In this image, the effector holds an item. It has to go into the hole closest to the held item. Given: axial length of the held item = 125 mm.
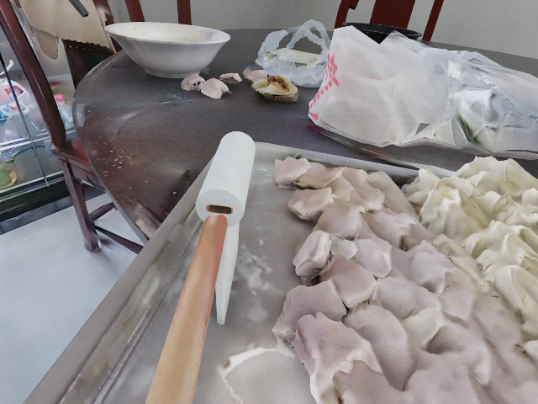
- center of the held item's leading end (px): (217, 216)
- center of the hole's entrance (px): (219, 209)
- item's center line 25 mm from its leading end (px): (201, 279)
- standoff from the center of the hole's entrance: 8 mm
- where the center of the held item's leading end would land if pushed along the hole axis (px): (222, 201)

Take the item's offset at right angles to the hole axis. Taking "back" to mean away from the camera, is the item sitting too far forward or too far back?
too far forward

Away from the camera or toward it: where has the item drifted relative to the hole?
Toward it

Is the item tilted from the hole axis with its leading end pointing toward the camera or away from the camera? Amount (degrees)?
0.9° toward

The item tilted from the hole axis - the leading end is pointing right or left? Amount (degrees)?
1.3° left
